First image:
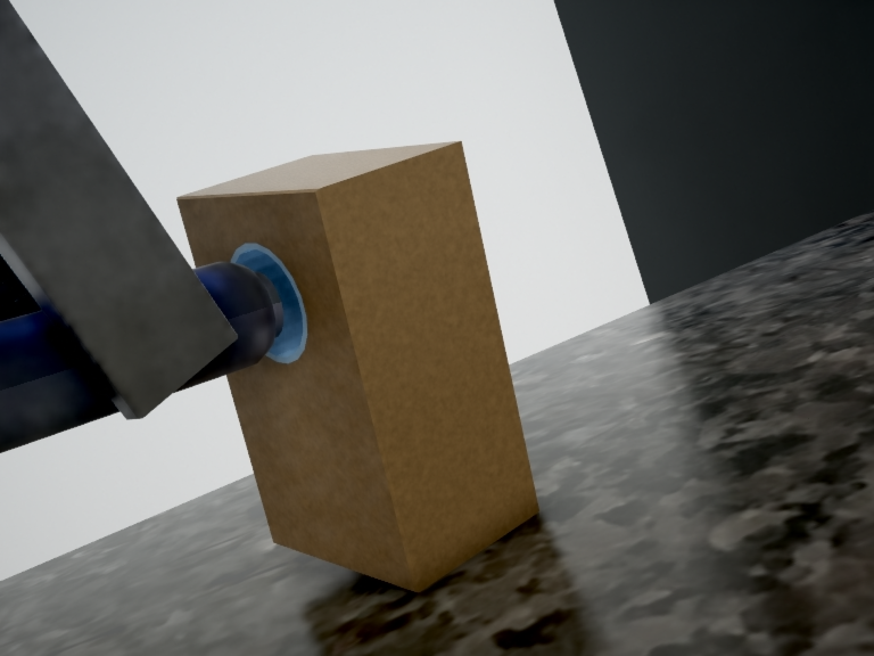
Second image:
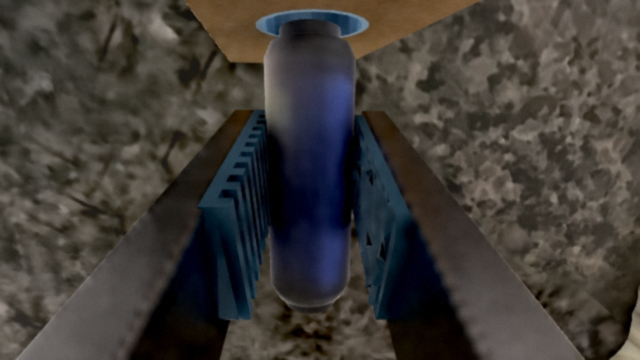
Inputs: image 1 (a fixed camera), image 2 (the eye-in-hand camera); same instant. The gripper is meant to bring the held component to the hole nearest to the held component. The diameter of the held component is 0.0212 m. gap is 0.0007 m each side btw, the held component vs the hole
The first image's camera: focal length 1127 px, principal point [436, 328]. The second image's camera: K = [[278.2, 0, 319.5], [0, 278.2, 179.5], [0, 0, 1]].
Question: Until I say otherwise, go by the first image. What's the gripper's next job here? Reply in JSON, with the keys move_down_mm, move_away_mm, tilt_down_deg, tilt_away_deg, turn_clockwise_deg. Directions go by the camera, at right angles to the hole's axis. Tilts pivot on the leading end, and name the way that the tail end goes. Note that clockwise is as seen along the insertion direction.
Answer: {"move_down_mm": 0.0, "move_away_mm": -0.6, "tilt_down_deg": 4, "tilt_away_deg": -1, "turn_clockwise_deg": 0}
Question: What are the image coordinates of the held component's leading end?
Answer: [263, 305]
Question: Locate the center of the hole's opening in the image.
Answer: [266, 303]
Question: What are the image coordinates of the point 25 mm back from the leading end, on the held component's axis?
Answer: [151, 340]
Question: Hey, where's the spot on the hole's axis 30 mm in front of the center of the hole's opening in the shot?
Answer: [135, 356]
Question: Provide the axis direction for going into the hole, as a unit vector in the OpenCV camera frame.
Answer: [0.71, -0.34, 0.62]
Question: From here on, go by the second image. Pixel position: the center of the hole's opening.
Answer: [312, 27]
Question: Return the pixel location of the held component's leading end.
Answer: [310, 30]
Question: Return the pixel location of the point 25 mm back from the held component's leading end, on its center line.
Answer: [310, 140]
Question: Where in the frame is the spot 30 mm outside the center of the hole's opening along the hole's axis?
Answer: [314, 157]
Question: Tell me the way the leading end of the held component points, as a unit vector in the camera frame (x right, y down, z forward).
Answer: [0.01, -0.98, -0.20]
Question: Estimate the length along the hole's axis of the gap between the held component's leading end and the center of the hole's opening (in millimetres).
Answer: 0.5
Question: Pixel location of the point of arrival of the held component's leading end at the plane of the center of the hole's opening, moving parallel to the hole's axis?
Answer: [310, 27]
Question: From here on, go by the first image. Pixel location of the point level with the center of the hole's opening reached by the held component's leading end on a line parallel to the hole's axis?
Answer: [265, 304]
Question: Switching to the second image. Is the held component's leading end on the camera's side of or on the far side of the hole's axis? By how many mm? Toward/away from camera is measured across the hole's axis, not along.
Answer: 0.1 mm to the far side
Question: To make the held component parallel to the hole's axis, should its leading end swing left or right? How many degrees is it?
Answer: 1° left
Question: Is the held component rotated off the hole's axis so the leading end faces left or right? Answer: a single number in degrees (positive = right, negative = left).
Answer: +1
